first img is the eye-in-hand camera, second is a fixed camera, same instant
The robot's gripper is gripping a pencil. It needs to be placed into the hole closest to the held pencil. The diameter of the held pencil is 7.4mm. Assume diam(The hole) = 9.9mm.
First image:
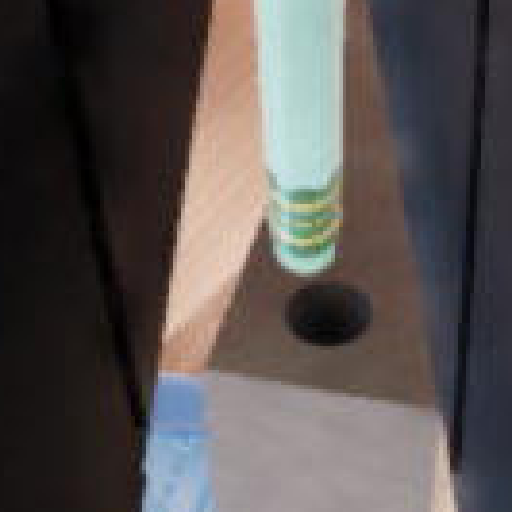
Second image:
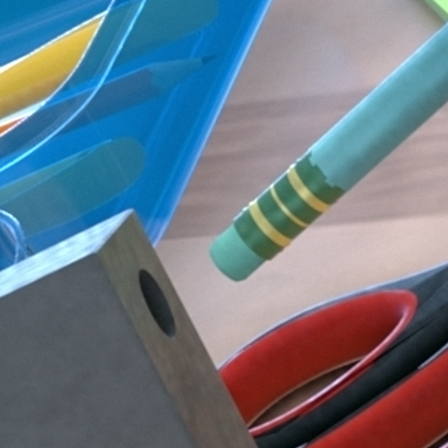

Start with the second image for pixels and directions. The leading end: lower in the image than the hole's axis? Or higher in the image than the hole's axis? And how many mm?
0.7 mm higher

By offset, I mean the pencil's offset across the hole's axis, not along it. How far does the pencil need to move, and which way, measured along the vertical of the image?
0.7 mm toward the bottom

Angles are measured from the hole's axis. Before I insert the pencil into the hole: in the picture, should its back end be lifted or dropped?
Dropped

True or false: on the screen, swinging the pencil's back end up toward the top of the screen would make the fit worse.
True

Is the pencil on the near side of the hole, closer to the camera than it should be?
No

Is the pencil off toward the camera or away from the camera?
away from the camera

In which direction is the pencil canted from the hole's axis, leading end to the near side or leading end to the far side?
Far side

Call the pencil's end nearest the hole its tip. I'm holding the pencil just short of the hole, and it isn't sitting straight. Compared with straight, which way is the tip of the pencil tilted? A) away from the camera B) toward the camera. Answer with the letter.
A
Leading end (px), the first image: (305, 252)
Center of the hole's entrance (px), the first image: (328, 313)
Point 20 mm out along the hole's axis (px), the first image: (328, 181)
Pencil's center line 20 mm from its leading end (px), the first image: (303, 155)
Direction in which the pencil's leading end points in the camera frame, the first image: [-0.01, 0.66, 0.75]
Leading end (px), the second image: (223, 266)
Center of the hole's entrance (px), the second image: (157, 303)
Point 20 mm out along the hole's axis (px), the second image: (294, 238)
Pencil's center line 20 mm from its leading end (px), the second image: (333, 166)
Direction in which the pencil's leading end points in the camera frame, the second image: [-0.70, 0.63, 0.34]
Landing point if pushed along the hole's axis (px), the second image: (159, 296)
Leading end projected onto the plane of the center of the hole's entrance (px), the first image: (306, 311)

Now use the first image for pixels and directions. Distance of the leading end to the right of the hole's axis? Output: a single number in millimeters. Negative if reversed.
-2.5

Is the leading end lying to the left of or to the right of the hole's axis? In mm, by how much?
2.5 mm left
